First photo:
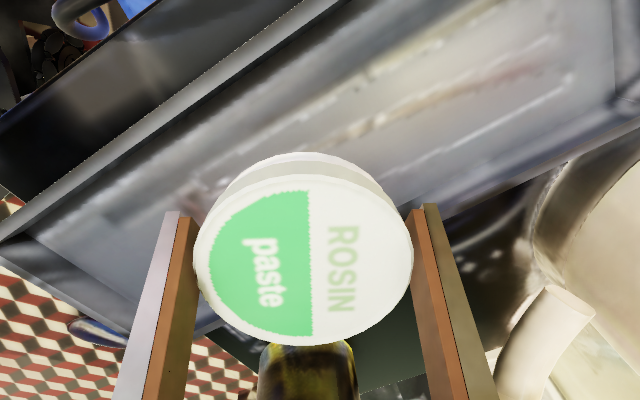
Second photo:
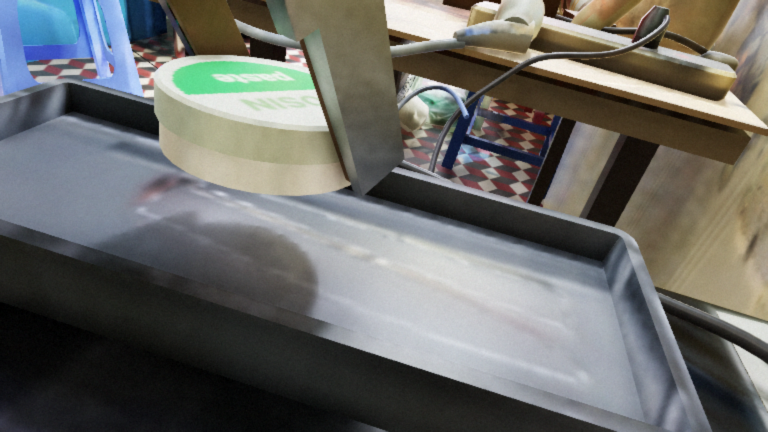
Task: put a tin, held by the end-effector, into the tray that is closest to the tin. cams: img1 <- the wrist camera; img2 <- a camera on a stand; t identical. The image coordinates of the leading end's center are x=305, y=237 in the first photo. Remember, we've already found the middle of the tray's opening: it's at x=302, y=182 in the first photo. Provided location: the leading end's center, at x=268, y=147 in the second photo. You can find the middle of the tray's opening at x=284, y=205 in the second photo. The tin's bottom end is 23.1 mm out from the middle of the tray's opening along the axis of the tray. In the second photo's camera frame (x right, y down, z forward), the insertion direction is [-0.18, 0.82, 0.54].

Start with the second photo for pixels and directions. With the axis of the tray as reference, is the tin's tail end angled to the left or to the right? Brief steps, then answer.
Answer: Leading end at x=268, y=147
10 mm back along its center line: x=272, y=114
If it were straight, that would be at x=270, y=115
The difference has a component of 1.8 px to the right
At about 3.64 px/mm, that's 1.8 / 3.64 = 0.5 mm
Its tail end leans asin(0.5 / 10) = 3° that way, so its leading end points to the left
=> Right
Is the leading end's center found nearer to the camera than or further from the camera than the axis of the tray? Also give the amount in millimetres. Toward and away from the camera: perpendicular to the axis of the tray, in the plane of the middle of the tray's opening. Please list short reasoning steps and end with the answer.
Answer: The second photo: leading end at x=268, y=147, tray at x=284, y=205
The first photo: leading end at x=305, y=237, tray at x=302, y=182
Let g be the gap along the axis, d the offset away from the second photo's camera, and s the offset to the right in the second photo
s ≈ -5.8 mm
In the second photo it looks 16.9 mm out along the axis: 0.83 g + 0.55 d + 0.01 s = 16.9
In the first photo it looks 17.8 mm out along the axis: 0.5 g - 0.52 d - 0.7 s = 17.8
Solving: g = 23.2 mm, d = -4.1 mm
=> 4.1 mm nearer
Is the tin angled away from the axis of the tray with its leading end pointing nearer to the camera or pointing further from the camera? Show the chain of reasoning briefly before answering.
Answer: If it were straight, the tin would be seen about 63° from end-on
It's seen about 67° from end-on
Its tail end leans 67 - 63 = 4° further from the camera, so its leading end points nearer to the camera
=> Nearer
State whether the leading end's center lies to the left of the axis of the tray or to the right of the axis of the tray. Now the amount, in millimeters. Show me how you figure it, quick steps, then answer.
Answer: Leading end at x=268, y=147, tray at x=284, y=205
Gap along the axis ≈ 23.1 mm
Pushed straight in, it lands at x=265, y=212
Its miss has a component of 18.1 px to the left
Scale that way ≈ 3.15 px/mm
Offset = 18.1 / 3.15 = 5.7 mm
=> 5.7 mm left
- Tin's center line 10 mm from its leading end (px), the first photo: x=305, y=256
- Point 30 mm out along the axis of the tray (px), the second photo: x=290, y=121
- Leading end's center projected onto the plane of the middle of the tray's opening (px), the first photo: x=303, y=198
